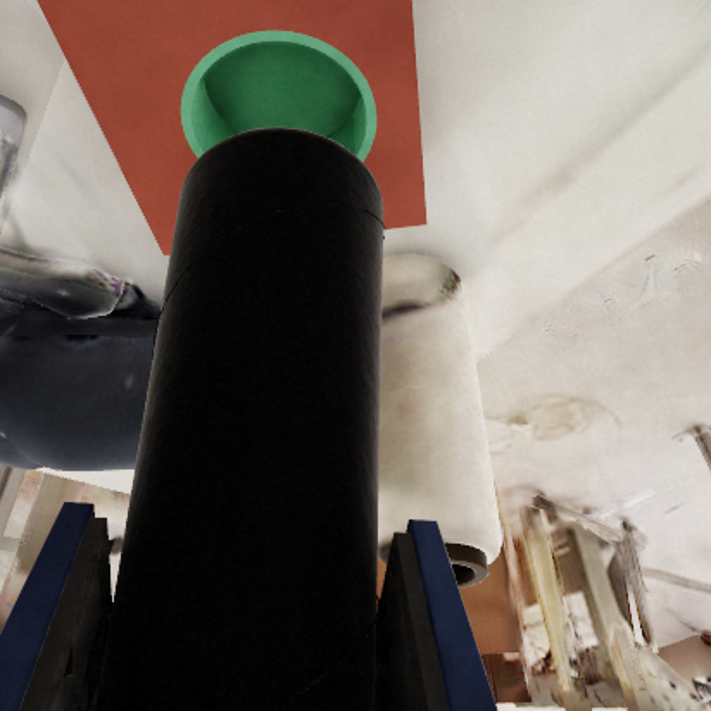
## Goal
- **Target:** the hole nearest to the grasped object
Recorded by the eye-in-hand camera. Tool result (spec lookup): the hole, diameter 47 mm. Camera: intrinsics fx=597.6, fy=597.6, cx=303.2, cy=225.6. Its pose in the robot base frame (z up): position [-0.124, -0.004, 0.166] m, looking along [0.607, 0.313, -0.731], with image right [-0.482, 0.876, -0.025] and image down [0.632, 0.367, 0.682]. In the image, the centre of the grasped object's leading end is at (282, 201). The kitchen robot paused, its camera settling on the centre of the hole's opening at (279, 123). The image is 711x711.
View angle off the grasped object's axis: 42°
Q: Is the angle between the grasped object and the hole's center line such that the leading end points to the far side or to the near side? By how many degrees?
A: 1° to the near side
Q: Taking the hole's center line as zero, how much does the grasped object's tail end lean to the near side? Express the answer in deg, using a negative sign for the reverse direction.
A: -1
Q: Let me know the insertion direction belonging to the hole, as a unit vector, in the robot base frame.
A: [0.00, 0.00, -1.00]
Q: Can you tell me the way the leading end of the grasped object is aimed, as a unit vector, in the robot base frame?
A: [-0.02, 0.00, -1.00]
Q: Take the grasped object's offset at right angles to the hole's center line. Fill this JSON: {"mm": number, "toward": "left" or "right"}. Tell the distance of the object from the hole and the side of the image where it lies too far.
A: {"mm": 2.5, "toward": "right"}
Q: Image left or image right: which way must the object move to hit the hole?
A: Image left
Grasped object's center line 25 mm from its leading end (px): (275, 283)
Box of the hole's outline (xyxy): [191, 40, 366, 190]
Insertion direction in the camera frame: [0.03, -0.68, 0.73]
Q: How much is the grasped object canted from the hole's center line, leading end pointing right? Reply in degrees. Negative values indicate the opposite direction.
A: 1
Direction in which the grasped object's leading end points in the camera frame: [0.04, -0.69, 0.72]
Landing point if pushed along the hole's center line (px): (288, 126)
